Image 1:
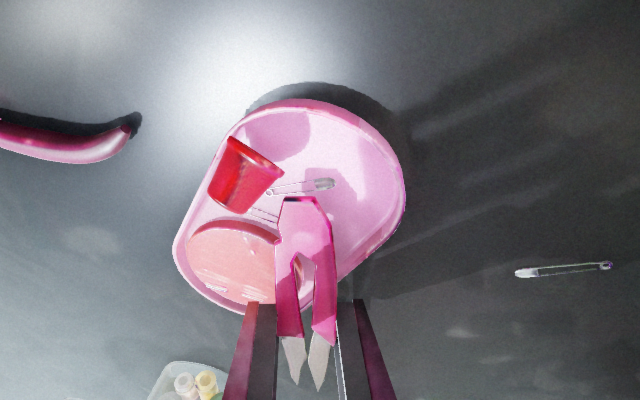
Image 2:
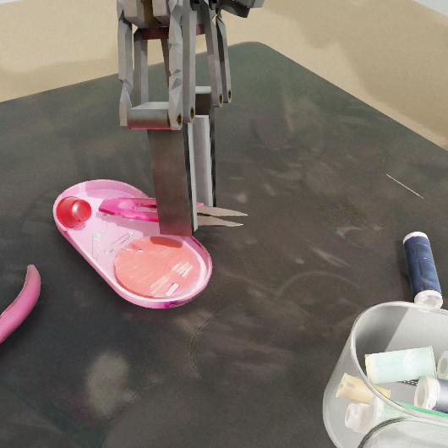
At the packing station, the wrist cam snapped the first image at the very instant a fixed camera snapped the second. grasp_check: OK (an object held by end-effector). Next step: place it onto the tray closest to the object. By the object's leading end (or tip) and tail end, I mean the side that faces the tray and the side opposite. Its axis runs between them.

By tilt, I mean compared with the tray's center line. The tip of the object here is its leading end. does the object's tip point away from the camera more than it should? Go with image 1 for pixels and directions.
yes
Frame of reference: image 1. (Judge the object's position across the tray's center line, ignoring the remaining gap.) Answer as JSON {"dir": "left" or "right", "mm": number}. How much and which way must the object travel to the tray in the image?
{"dir": "left", "mm": 22.0}
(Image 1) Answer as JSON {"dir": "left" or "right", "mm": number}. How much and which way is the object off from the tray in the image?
{"dir": "right", "mm": 22.0}
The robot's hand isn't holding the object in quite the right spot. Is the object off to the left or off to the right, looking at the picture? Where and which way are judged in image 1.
It's off to the right.
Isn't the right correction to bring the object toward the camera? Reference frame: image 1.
Yes
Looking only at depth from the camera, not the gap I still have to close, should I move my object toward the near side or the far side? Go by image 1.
Toward the near side.
